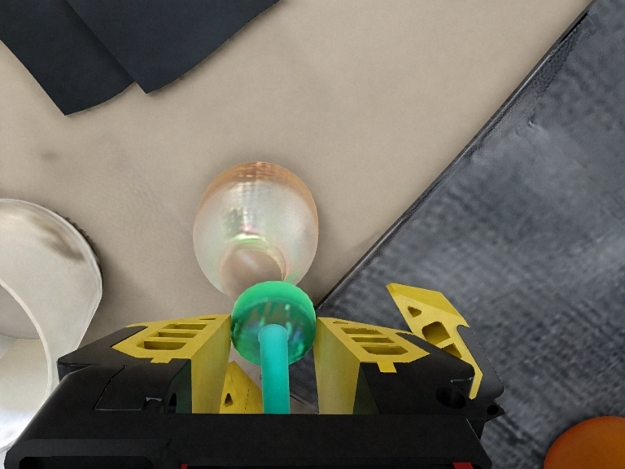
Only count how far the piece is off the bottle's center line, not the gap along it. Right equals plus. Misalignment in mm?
9.2 mm
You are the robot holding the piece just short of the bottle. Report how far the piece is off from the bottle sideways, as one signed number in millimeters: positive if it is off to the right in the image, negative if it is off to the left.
+9.2 mm
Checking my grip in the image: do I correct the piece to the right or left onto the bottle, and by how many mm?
Left, 9.2 mm
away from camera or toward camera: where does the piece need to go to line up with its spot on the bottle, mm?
toward camera, 11.6 mm
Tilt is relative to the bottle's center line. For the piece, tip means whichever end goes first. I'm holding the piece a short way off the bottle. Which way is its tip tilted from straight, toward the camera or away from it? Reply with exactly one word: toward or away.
toward
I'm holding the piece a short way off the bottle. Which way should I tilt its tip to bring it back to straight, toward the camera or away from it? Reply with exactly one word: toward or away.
away
